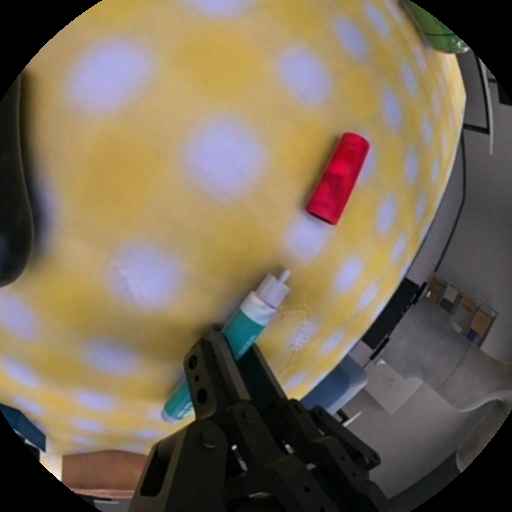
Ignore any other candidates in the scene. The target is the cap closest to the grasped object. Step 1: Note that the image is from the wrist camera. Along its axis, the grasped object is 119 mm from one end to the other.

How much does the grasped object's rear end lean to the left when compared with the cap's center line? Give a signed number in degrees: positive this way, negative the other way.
7
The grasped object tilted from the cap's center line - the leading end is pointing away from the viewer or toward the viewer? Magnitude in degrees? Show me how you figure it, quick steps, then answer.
Leading end at [289, 268]
50 mm back along its center line: [227, 350]
If it were straight, that would be at [243, 348]
The difference has a component of 12.5 px toward the viewer
At about 1.15 px/mm, that's 12.5 / 1.15 = 10.9 mm
Its rear end leans asin(10.9 / 50) = 13° that way, so its leading end points away from the viewer
Answer: Away, 13°
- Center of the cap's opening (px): [319, 217]
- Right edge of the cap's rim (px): [333, 224]
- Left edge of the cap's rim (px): [306, 210]
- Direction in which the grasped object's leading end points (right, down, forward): [0.59, -0.81, -0.01]
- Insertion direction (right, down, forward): [0.43, -0.88, -0.21]
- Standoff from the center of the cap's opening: 27.0 mm
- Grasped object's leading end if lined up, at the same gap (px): [292, 270]
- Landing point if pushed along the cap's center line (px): [316, 215]
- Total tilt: 15°
